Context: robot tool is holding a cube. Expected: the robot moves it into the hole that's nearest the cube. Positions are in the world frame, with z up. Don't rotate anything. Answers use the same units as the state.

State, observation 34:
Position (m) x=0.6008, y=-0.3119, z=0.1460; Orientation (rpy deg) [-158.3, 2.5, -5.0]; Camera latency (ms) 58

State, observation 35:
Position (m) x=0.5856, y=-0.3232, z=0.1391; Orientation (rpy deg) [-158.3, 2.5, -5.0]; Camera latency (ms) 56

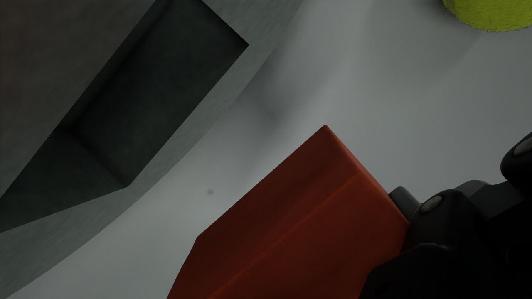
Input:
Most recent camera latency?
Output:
56 ms
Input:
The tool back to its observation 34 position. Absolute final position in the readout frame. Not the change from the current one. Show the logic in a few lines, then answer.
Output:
Now at x=0.5856, y=-0.3232, z=0.1391
Move by x=0.0152, y=0.0113, z=0.0069
x: 0.5856 + 0.0152 = 0.6008
y: -0.3232 + 0.0113 = -0.3119
z: 0.1391 + 0.0069 = 0.1460
=> x=0.6008, y=-0.3119, z=0.1460
